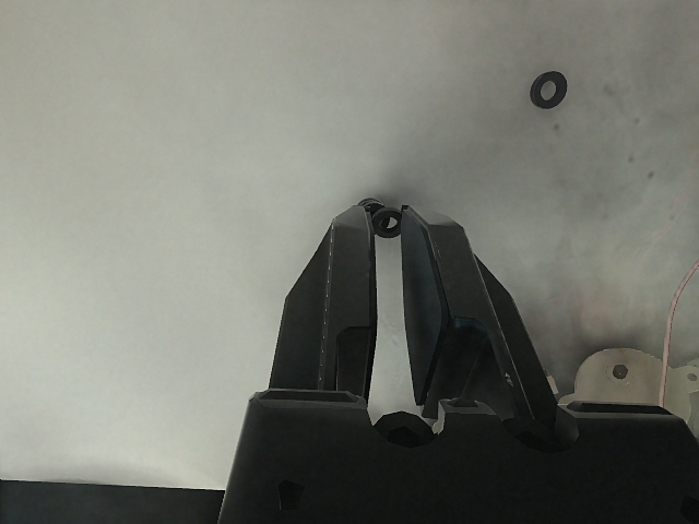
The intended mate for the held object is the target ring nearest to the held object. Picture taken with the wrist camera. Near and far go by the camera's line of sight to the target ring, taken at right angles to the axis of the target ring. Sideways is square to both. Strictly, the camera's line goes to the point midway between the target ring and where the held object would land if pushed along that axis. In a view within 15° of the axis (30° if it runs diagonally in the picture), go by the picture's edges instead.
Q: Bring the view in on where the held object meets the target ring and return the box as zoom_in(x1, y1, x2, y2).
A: zoom_in(310, 160, 430, 280)
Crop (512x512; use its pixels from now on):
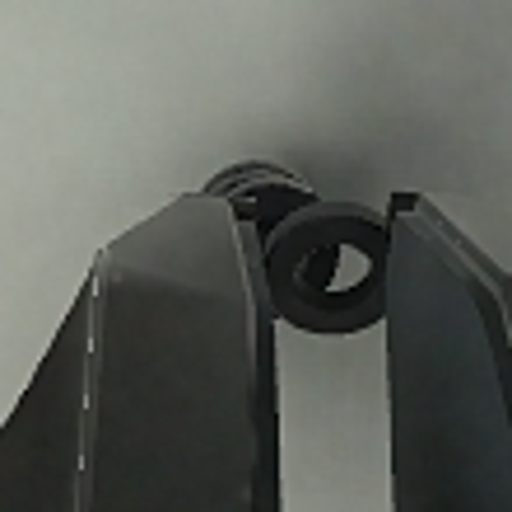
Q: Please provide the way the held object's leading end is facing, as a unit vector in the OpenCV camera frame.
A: [0.03, -0.65, 0.76]
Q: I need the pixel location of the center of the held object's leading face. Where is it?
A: (333, 259)
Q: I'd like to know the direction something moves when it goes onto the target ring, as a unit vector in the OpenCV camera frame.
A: [-0.05, -0.39, 0.92]
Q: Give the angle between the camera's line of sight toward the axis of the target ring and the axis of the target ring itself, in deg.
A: 18 degrees
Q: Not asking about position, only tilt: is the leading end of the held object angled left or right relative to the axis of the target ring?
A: right
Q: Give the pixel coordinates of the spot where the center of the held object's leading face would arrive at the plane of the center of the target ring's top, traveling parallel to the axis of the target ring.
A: (326, 246)
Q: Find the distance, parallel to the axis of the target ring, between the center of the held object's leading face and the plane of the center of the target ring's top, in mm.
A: 3.0 mm
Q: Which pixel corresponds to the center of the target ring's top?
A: (271, 254)
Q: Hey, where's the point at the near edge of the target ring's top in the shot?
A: (244, 190)
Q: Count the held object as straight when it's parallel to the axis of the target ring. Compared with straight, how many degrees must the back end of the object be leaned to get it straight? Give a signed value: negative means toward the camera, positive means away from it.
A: -14°
